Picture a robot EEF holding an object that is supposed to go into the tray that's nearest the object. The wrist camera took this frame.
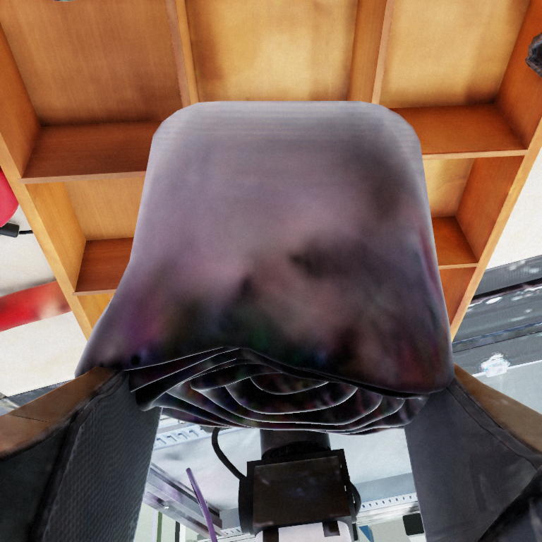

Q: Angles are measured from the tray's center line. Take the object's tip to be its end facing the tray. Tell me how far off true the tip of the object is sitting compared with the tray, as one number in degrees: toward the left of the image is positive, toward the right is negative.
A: -9°
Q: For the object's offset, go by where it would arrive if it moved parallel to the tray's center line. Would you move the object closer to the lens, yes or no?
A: No
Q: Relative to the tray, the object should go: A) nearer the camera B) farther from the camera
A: B
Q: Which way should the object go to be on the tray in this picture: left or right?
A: right
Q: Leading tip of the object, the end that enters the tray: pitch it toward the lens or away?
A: Away
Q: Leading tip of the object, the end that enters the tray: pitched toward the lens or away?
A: Toward the lens
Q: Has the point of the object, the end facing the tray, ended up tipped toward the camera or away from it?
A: Toward the camera
